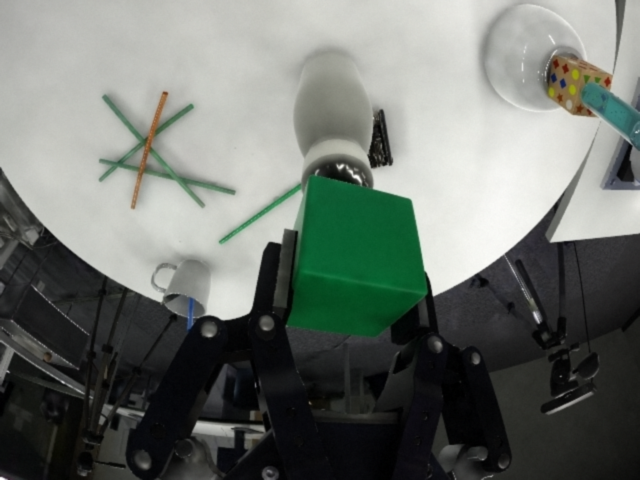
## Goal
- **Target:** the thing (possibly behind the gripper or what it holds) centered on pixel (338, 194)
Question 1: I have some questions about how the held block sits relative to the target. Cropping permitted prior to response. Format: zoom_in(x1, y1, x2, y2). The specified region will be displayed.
zoom_in(250, 130, 490, 370)
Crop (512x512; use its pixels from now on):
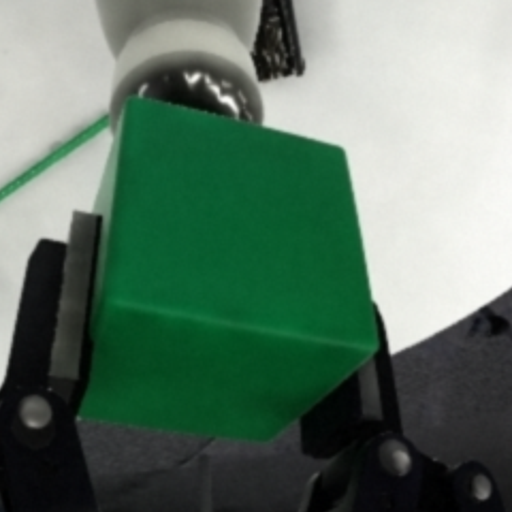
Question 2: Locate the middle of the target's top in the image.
[188, 138]
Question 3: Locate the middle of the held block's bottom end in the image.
[205, 192]
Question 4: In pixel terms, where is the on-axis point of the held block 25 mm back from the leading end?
[205, 281]
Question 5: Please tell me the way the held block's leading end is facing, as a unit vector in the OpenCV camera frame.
[0.05, -0.79, 0.61]
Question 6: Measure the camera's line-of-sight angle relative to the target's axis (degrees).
37
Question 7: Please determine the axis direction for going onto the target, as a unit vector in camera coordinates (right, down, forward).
[0.01, -0.72, 0.70]
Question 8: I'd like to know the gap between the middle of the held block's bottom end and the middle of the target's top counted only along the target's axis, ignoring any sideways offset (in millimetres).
25.1
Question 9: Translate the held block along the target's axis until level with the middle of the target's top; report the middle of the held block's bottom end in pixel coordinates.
[200, 128]
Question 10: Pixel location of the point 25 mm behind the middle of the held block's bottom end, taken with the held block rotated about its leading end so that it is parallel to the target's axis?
[212, 273]
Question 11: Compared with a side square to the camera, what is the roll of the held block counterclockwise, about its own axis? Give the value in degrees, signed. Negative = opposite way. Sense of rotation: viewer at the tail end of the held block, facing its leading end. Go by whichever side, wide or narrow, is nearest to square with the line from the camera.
-18
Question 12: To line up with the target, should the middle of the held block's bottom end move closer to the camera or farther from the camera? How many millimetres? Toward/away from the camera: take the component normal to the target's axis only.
2.9 mm farther
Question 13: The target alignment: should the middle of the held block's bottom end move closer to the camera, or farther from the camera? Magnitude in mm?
2.9 mm farther
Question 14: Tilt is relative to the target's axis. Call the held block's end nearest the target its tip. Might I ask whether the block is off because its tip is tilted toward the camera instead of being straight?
Yes
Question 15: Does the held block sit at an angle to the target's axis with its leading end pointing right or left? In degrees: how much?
3° right
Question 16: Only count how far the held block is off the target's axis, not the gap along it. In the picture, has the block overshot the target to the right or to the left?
It has overshot to the right.
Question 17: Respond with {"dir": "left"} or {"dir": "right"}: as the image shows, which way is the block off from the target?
{"dir": "right"}
